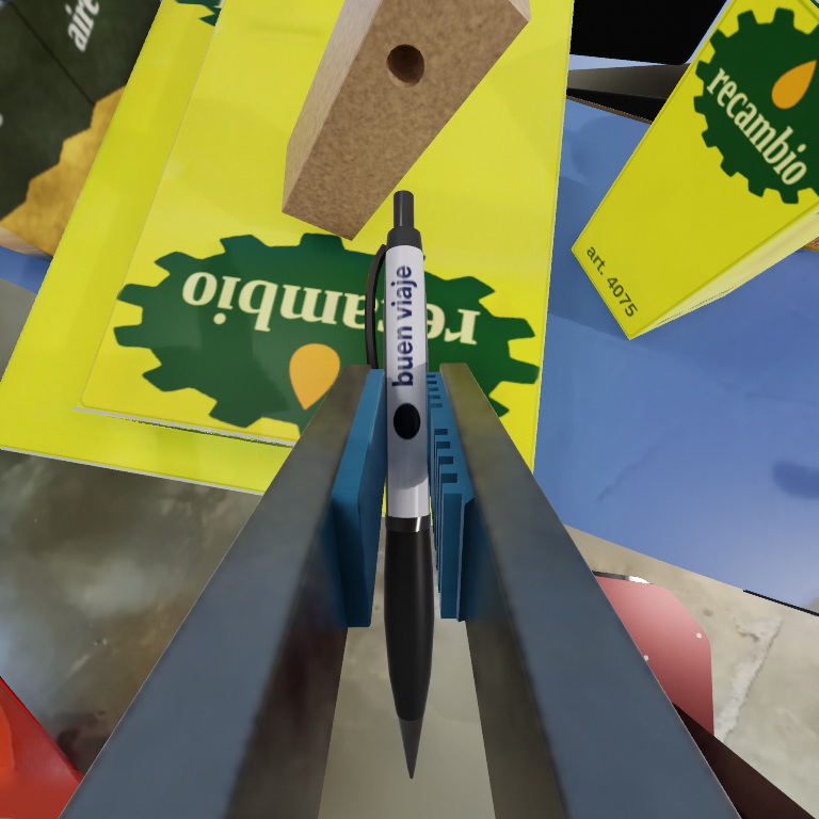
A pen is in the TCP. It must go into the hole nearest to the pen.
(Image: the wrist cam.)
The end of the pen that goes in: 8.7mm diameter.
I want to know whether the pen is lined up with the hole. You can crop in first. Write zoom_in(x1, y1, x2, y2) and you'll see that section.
zoom_in(200, 30, 560, 390)
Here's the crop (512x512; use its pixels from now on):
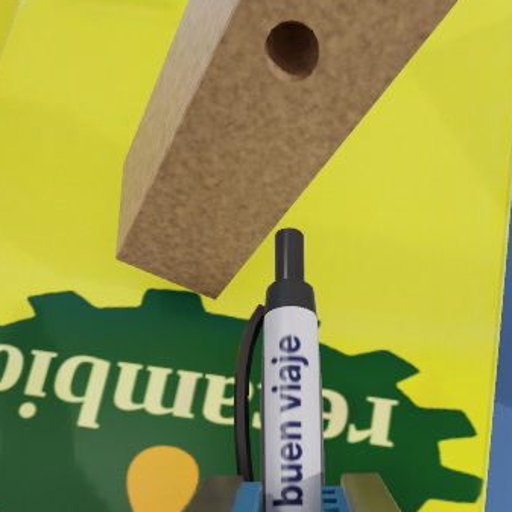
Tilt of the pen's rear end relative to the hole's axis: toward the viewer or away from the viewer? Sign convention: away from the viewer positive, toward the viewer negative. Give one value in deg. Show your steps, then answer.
If it were straight, the pen would be seen about 47° from end-on
It's seen about 56° from end-on
Its rear end leans 56 - 47 = 9° away from the viewer, so its leading end points toward the viewer
Answer: 9
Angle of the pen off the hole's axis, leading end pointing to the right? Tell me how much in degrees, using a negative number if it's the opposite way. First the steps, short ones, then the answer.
Leading end at (289, 237)
30 mm back along its center line: (291, 405)
If it were straight, that would be at (288, 394)
The difference has a component of 2.6 px to the right
At about 6.03 px/mm, that's 2.6 / 6.03 = 0.4 mm
Its rear end leans asin(0.4 / 30) = 1° that way, so its leading end points to the left
Answer: -1
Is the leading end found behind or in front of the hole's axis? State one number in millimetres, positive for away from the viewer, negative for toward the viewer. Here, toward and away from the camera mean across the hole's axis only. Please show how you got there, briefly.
Leading end at (289, 237), hole at (291, 53)
Gap along the axis ≈ 28.8 mm
Pushed straight in, it lands at (289, 106)
Its miss has a component of 52.9 px away from the viewer
Scale that way ≈ 6.01 px/mm
Offset = 52.9 / 6.01 = 8.8 mm
Answer: 8.8
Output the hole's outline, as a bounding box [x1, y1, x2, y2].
[264, 20, 319, 82]
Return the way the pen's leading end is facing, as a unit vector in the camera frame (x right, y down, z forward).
[-0.01, -1.00, 0.08]
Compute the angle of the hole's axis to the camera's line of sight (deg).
35 degrees
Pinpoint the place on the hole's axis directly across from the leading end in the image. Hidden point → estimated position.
(291, 194)
